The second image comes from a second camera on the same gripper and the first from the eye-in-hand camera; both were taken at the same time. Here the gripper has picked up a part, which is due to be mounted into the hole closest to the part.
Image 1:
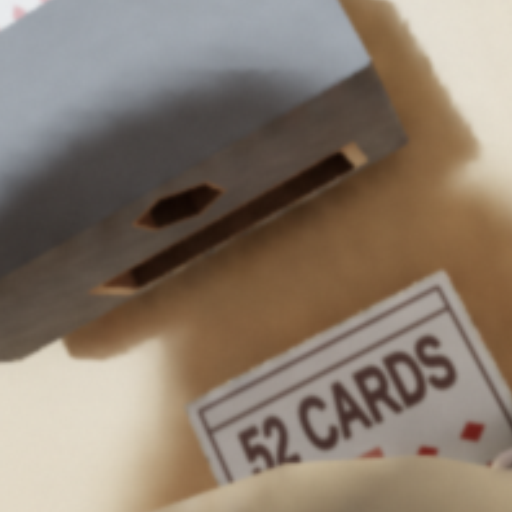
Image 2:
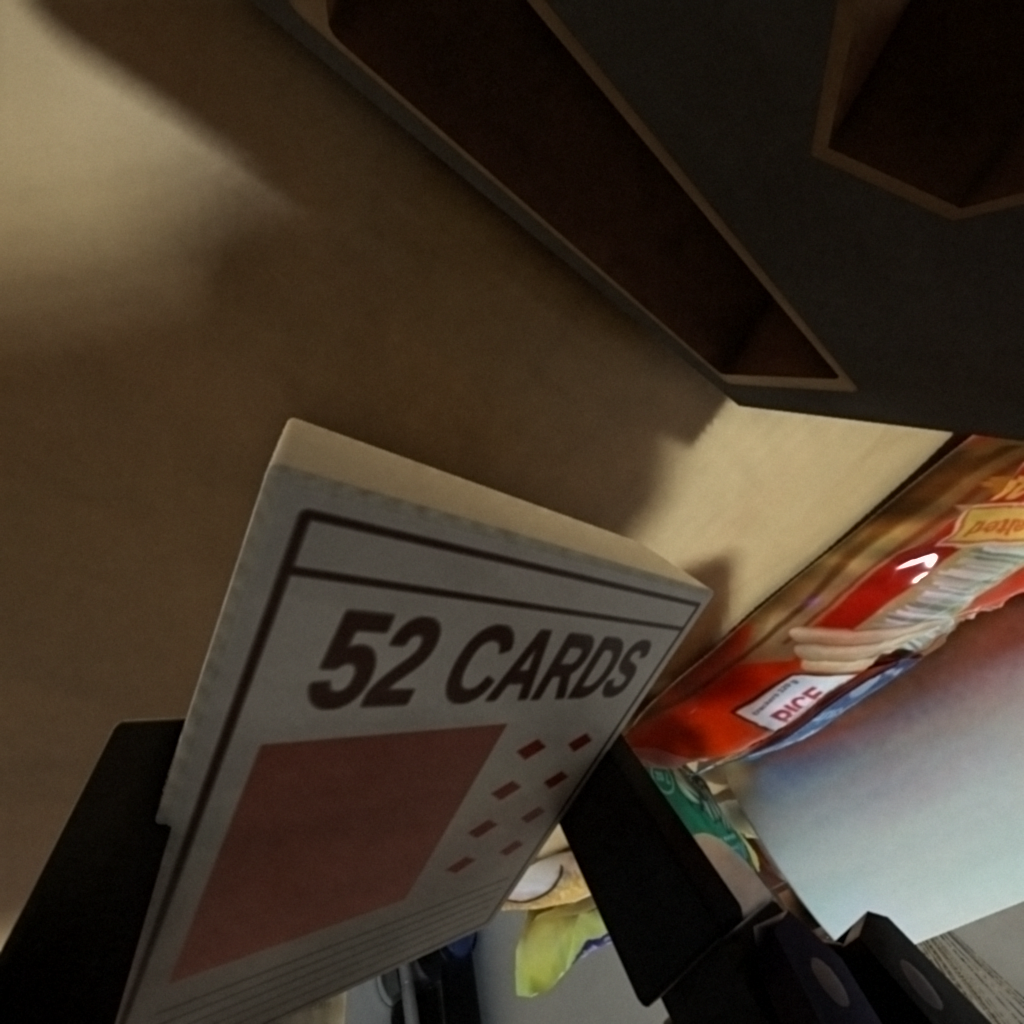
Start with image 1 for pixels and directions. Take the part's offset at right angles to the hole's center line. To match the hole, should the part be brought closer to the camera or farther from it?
Farther

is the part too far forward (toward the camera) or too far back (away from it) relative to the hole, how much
too far forward, 2.9 mm

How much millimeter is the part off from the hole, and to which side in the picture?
6.7 mm to the right

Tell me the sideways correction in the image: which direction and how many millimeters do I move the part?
Left, 6.7 mm
